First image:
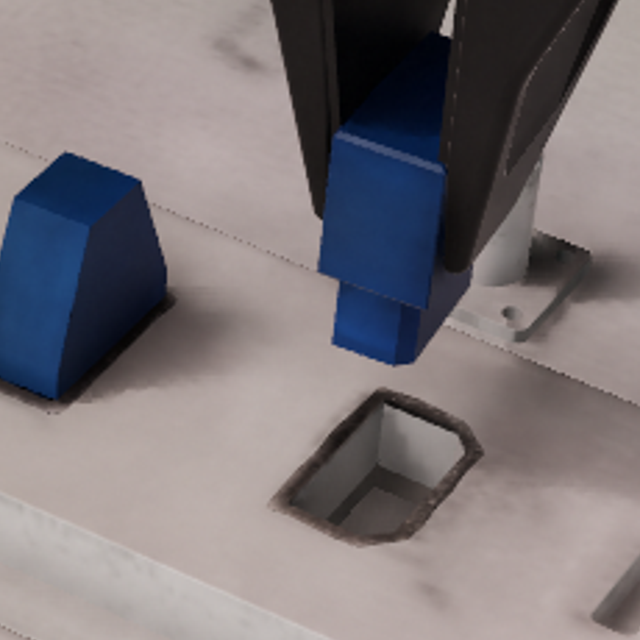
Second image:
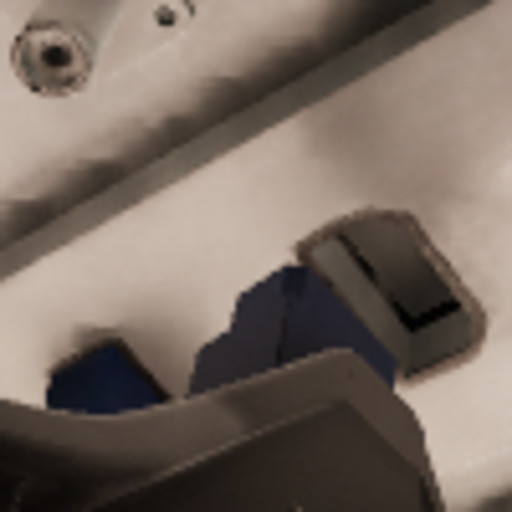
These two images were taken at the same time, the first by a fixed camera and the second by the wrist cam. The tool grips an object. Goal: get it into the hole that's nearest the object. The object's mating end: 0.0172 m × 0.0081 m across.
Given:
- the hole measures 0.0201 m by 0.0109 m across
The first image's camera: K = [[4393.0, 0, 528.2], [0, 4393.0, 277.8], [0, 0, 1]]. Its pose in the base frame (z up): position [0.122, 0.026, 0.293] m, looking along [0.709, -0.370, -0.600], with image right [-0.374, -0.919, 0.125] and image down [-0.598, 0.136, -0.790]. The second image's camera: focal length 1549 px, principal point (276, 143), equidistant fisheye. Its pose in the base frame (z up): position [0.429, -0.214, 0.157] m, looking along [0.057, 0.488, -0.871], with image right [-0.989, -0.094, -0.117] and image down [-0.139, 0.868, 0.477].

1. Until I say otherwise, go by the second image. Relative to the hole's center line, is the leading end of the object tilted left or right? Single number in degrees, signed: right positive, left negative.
-0.3
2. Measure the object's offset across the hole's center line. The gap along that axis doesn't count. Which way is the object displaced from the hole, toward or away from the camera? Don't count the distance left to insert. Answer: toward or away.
toward
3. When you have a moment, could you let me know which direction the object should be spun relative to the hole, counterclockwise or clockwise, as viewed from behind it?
Clockwise
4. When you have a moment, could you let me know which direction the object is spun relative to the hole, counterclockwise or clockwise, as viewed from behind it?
Counterclockwise
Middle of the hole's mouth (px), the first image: (384, 470)
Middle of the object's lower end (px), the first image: (404, 310)
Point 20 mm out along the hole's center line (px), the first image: (406, 311)
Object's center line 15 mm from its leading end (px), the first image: (420, 188)
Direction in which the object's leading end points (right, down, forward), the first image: [-0.12, 0.79, 0.61]
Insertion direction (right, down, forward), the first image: [-0.13, 0.79, 0.60]
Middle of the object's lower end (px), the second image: (322, 333)
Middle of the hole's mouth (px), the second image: (398, 296)
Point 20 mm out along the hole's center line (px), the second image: (388, 409)
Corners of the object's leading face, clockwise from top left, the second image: (236, 295), (298, 255), (406, 369), (344, 405)
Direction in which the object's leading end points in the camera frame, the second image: [0.11, -0.48, 0.87]
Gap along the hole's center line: 14 mm
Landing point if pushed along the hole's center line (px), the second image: (333, 260)
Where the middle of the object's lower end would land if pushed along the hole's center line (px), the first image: (390, 417)
